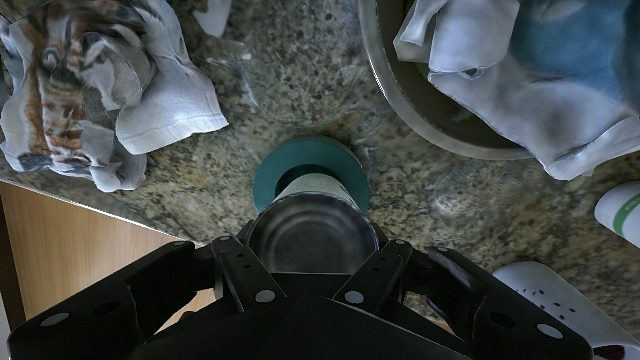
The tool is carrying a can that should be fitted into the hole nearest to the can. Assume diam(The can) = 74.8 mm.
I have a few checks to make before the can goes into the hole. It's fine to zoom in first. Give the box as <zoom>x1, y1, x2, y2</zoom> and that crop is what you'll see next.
<zoom>160, 70, 450, 360</zoom>
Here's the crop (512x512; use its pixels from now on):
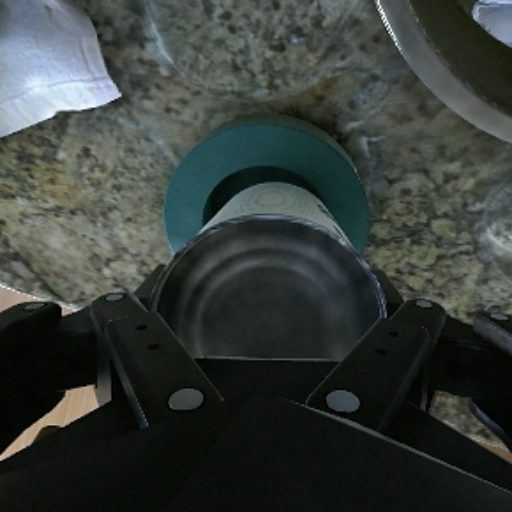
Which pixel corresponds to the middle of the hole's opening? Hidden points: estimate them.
(265, 226)
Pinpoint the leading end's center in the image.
(275, 244)
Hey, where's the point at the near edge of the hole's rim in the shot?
(272, 166)
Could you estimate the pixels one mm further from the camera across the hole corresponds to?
1.5
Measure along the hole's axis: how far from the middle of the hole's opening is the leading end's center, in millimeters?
11 mm
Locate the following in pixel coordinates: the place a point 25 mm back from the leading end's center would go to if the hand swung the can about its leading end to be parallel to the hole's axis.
(272, 267)
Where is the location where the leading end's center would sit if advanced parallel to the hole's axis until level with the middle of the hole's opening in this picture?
(275, 235)
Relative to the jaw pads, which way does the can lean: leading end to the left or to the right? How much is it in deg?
0°
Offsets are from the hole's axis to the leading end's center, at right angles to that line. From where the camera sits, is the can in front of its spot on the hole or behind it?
behind
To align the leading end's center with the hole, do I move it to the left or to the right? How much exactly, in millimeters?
7 mm left
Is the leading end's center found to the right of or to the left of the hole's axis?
Right
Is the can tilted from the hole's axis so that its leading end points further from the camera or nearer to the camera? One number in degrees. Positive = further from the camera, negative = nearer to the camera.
+16
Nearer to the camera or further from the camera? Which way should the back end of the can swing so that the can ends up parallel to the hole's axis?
Further
